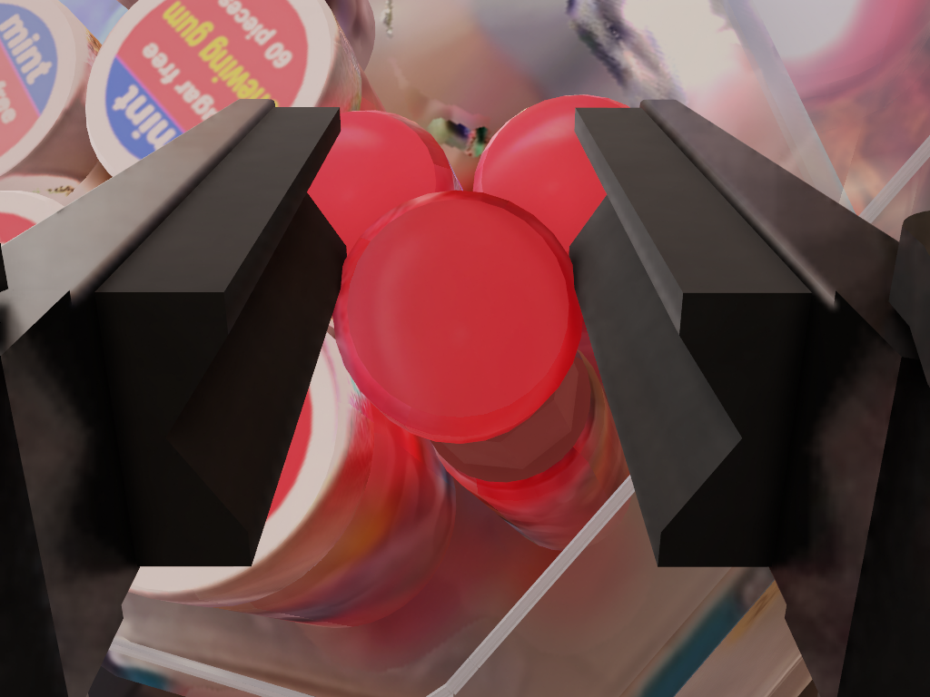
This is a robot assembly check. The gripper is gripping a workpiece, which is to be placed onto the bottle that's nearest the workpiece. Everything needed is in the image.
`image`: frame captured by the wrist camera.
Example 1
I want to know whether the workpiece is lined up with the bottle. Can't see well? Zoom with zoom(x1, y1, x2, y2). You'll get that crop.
zoom(300, 230, 640, 570)
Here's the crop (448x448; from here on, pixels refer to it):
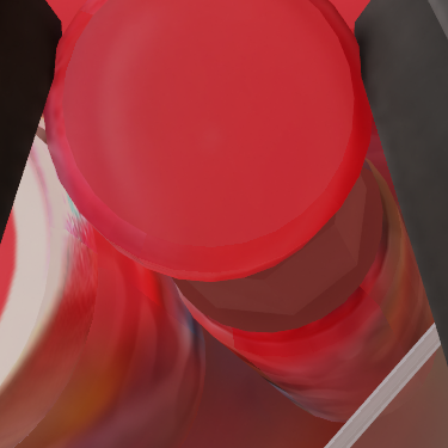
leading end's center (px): (208, 136)
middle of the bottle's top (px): (235, 173)
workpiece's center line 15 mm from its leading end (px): (208, 110)
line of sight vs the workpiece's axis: 9°
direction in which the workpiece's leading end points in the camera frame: [-0.01, 0.14, 0.99]
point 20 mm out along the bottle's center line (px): (187, 105)
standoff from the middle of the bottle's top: 6.9 mm
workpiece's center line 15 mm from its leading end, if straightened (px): (168, 81)
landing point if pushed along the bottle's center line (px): (223, 158)
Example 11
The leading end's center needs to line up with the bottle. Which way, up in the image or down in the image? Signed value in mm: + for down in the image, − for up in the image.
1.7
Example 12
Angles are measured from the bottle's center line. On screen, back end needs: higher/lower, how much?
Higher, 11°
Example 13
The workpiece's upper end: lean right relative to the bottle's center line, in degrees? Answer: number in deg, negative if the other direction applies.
13
